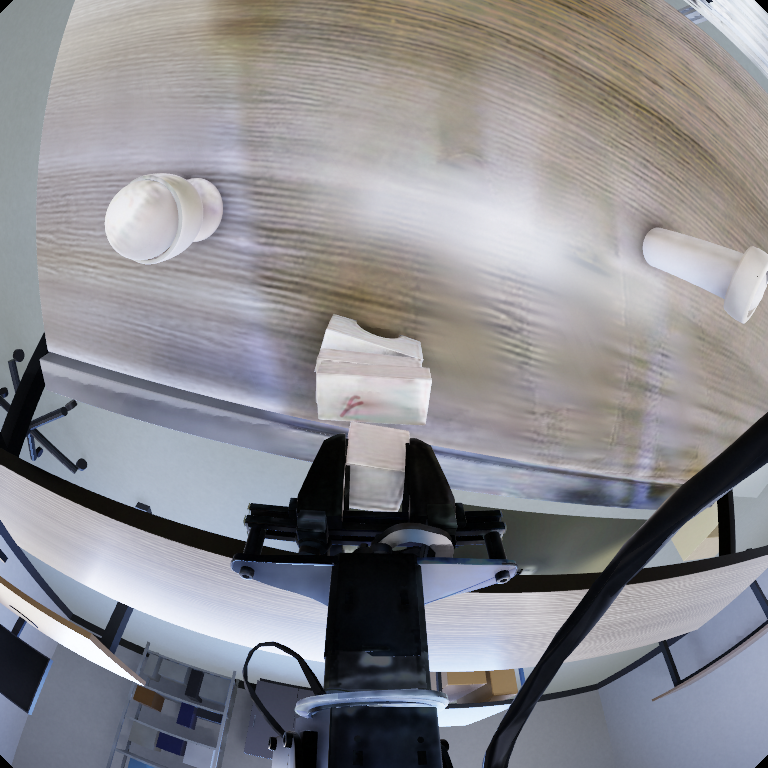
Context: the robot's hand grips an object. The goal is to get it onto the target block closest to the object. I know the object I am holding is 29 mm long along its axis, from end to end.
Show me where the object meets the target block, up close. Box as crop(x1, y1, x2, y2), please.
crop(250, 310, 460, 520)
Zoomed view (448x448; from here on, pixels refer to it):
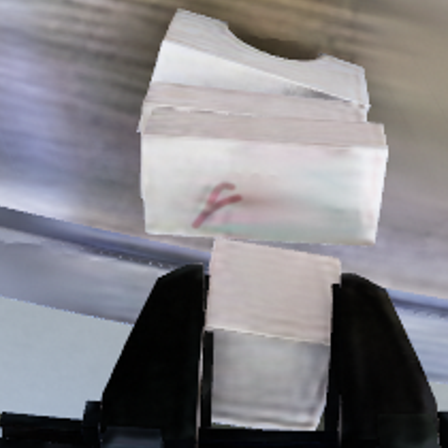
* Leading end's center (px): (265, 293)
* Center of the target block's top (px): (261, 194)
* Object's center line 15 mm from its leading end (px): (264, 338)
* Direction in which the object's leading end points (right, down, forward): [-0.01, -0.51, 0.86]
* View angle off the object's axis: 40.4 deg
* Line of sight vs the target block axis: 32.0 deg
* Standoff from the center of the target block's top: 22.6 mm
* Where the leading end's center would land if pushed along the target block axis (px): (268, 238)
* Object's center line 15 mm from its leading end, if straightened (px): (262, 337)
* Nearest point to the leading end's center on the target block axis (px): (257, 247)
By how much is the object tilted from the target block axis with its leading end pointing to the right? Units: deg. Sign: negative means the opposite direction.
-1.7
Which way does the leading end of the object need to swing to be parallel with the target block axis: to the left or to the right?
Right
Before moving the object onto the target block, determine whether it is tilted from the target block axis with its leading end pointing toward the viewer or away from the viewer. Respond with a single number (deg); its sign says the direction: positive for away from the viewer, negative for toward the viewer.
-1.2
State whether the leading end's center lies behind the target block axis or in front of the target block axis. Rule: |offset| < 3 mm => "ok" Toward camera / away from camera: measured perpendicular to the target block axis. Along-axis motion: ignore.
Behind
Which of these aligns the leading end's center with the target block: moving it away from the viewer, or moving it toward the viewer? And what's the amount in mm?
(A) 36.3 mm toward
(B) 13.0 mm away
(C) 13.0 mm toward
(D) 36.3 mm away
C
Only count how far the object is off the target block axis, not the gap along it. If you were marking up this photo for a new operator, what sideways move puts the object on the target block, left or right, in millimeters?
Left, 2.6 mm
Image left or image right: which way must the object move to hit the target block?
Image left
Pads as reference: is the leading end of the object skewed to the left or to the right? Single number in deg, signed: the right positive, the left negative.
0.3
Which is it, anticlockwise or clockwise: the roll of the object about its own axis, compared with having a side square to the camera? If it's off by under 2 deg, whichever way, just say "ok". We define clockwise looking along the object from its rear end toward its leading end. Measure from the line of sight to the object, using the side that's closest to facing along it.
Clockwise
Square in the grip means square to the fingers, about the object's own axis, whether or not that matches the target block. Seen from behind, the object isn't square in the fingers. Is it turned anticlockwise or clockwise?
clockwise
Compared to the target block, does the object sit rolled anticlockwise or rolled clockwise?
Clockwise
